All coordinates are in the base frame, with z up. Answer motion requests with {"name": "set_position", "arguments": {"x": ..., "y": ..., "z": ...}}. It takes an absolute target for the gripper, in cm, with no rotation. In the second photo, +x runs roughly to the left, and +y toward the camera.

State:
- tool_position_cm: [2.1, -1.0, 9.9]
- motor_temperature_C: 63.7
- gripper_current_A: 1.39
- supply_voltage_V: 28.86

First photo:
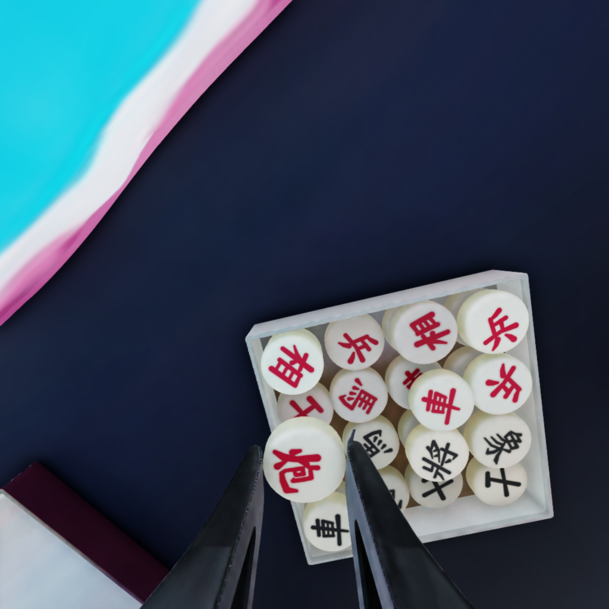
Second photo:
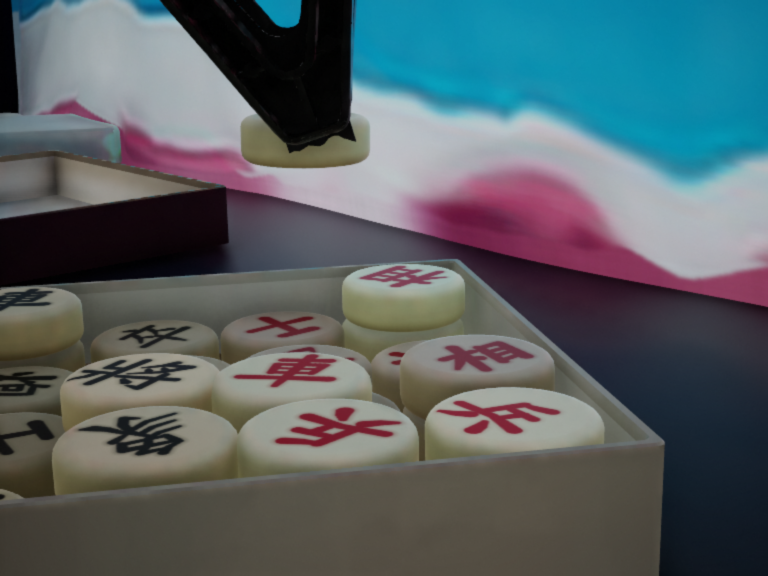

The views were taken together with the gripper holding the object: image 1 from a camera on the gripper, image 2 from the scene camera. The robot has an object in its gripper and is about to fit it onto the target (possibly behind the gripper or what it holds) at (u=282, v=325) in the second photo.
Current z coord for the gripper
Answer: 9.9
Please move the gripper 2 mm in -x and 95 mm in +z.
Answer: {"name": "set_position", "arguments": {"x": 1.9, "y": -1.0, "z": 19.4}}
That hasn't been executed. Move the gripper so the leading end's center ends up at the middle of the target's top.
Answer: {"name": "set_position", "arguments": {"x": 2.7, "y": -1.0, "z": 6.3}}
